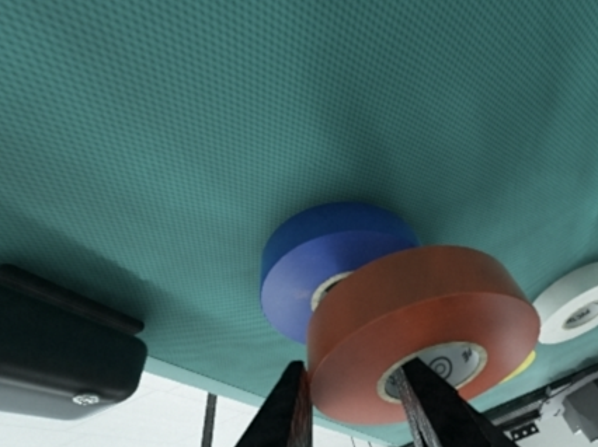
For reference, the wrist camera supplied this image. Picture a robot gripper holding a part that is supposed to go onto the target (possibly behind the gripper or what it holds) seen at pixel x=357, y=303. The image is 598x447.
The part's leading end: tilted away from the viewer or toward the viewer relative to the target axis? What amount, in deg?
3° away

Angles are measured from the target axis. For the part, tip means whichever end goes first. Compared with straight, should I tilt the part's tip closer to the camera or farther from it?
Closer to the camera.

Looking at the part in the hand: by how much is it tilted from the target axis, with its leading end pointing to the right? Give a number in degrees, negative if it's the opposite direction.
+1

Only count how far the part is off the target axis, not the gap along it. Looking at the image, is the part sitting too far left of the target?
No

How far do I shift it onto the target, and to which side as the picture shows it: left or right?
19.7 mm to the left

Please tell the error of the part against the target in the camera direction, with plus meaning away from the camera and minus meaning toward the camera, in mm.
-8.5 mm

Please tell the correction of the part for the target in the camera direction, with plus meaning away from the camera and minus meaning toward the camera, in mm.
+8.5 mm
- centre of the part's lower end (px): (417, 331)
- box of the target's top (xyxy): [260, 230, 434, 349]
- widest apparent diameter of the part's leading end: 215 px
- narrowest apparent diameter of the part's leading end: 128 px
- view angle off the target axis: 49°
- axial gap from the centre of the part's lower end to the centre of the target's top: 28.7 mm
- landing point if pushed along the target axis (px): (397, 277)
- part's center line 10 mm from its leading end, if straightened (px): (426, 354)
